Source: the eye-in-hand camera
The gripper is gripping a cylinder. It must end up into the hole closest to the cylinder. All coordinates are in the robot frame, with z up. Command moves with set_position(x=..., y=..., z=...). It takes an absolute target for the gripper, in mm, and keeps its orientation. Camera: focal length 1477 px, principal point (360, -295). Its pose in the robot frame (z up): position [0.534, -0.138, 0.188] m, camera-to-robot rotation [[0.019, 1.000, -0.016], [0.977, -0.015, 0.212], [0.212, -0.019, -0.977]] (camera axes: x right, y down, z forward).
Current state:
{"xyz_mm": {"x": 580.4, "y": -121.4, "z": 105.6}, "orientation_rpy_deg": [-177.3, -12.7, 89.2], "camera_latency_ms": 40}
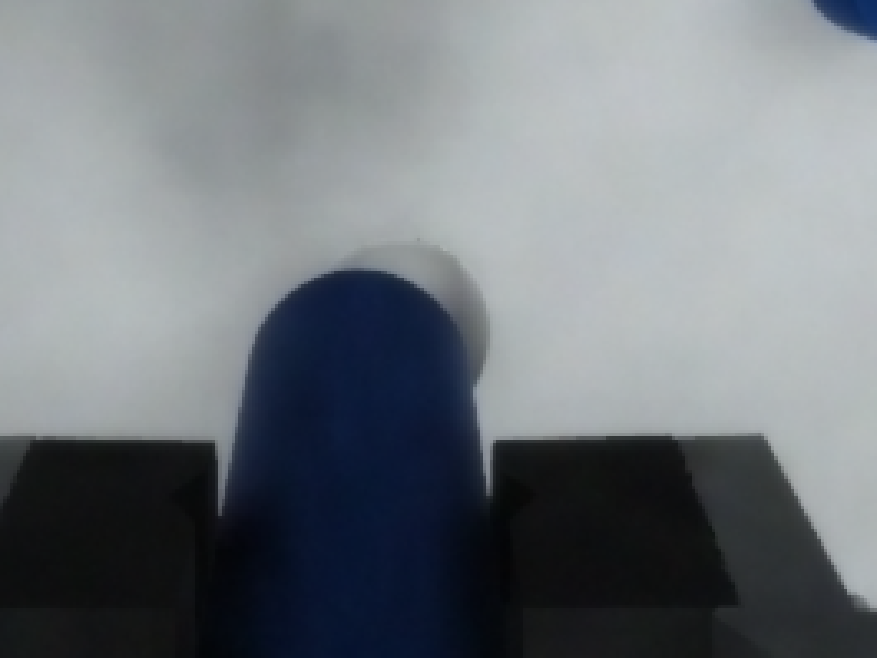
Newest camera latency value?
40 ms
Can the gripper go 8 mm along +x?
set_position(x=588.4, y=-121.4, z=105.6)
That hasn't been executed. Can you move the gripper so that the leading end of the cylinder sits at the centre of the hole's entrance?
set_position(x=585.8, y=-114.5, z=87.1)
